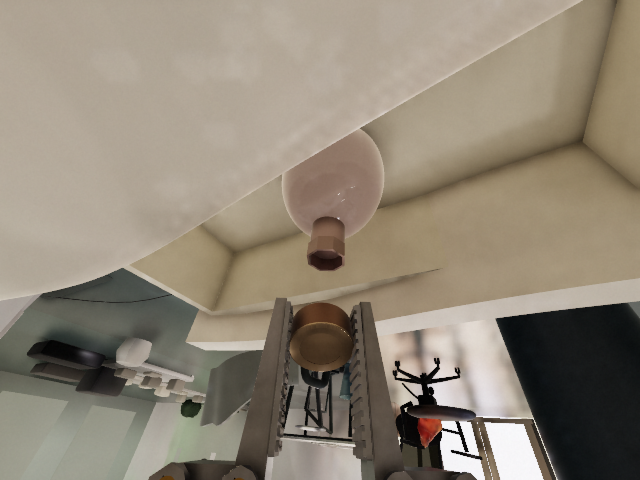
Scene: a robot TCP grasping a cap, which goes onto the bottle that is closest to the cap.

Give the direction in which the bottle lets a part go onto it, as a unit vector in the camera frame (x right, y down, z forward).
[0.08, -0.76, 0.65]
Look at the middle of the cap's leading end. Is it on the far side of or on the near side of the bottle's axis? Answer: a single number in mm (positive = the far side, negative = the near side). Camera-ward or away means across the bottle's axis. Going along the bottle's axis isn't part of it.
-0.4
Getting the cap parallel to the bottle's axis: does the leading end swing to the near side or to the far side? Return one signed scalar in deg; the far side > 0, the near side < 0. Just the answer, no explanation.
-26.3
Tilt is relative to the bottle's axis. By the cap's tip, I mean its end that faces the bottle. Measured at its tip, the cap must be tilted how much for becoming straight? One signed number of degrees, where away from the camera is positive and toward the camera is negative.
-26.3°
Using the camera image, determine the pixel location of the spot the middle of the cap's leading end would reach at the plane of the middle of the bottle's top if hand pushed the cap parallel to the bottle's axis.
[326, 260]
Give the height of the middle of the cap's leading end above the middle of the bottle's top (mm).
39.8 mm
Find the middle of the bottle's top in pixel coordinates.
[325, 260]
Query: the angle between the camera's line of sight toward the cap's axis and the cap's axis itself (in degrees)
42.5°
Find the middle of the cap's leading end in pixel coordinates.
[321, 325]
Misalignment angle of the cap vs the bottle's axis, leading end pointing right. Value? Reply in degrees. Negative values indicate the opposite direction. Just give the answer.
-3.5
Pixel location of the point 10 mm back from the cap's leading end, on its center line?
[321, 341]
